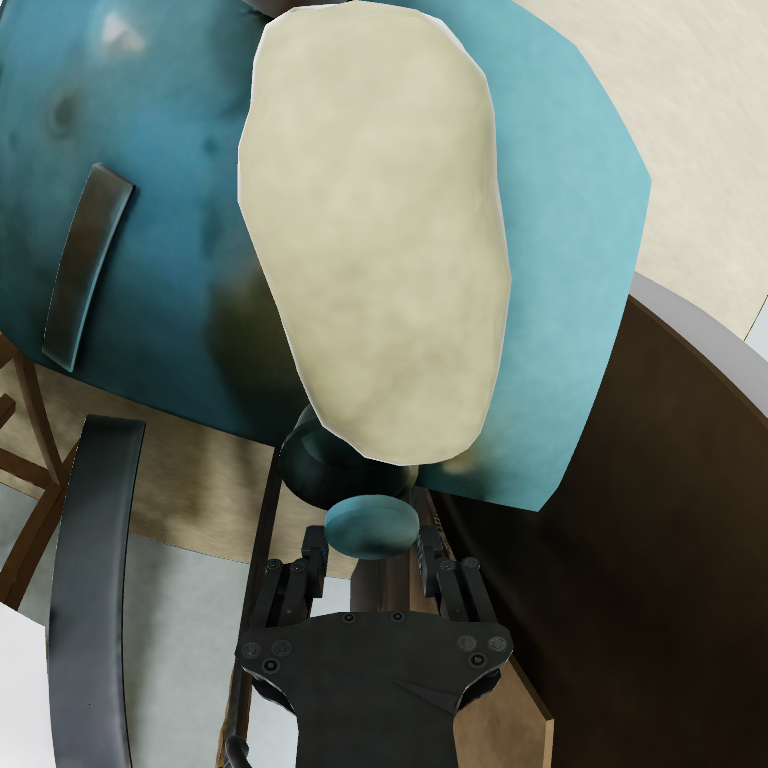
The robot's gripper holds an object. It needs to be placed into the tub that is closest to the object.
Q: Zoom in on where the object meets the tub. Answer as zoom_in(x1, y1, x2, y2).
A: zoom_in(250, 330, 510, 590)
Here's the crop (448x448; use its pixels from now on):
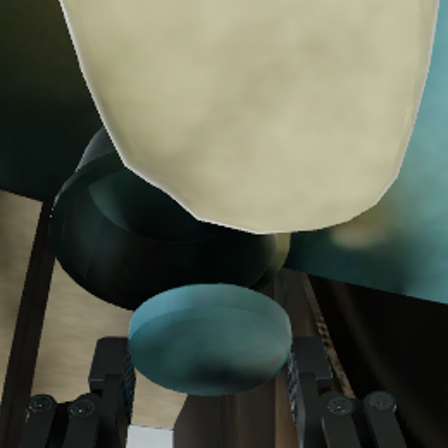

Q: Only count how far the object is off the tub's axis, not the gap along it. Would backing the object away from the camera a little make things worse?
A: Yes

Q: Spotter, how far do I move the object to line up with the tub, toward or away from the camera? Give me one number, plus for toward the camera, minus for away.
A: +4 mm

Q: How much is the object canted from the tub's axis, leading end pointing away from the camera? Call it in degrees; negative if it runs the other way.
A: -0.9
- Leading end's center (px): (209, 326)
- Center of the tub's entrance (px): (168, 245)
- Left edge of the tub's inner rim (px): (62, 241)
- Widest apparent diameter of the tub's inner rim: 214 px
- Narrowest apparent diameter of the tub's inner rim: 144 px
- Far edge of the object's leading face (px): (207, 366)
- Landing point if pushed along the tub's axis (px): (208, 254)
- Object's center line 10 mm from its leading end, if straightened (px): (210, 357)
